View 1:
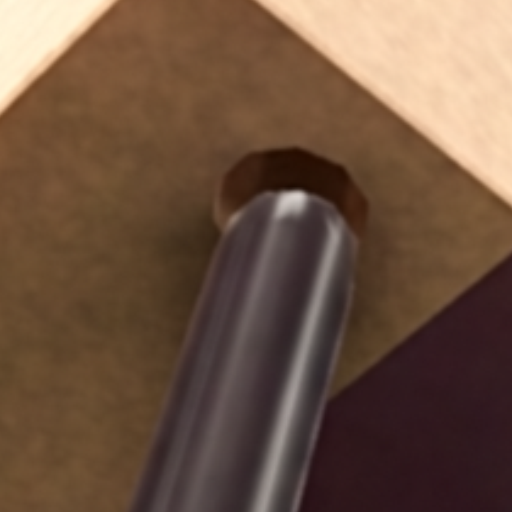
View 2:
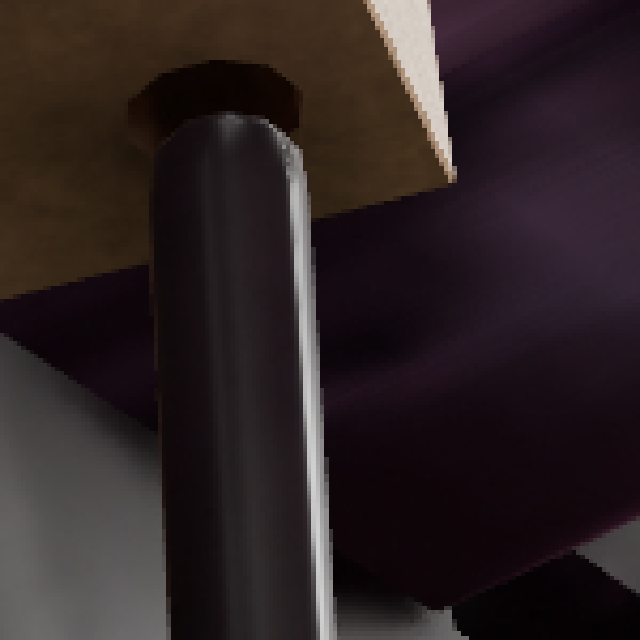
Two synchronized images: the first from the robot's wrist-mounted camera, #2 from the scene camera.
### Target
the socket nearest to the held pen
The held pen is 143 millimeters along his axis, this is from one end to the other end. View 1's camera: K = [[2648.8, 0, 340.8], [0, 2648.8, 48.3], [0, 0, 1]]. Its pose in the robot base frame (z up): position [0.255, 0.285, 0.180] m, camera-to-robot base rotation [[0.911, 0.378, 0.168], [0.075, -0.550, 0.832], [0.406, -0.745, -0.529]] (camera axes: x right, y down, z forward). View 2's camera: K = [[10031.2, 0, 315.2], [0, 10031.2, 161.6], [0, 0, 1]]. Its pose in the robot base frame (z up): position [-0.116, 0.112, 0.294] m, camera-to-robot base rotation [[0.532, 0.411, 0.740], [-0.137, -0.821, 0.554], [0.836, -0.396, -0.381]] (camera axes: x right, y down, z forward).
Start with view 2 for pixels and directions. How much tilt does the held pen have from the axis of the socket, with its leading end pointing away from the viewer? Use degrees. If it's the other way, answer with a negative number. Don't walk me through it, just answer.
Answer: +1

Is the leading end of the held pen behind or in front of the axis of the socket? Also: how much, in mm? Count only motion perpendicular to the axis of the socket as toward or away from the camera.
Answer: Behind, 0.5 mm
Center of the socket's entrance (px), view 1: (291, 211)
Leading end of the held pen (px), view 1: (296, 234)
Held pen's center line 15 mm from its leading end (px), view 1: (248, 393)
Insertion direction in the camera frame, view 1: [0.11, -0.54, 0.84]
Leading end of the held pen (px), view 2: (225, 150)
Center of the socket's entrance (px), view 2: (213, 114)
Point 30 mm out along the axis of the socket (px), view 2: (276, 571)
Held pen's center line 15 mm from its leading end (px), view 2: (237, 376)
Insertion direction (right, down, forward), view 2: [-0.12, -0.81, 0.58]
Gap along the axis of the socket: 2.1 mm
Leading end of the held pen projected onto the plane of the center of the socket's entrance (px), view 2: (220, 118)
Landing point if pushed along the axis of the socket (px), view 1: (300, 214)
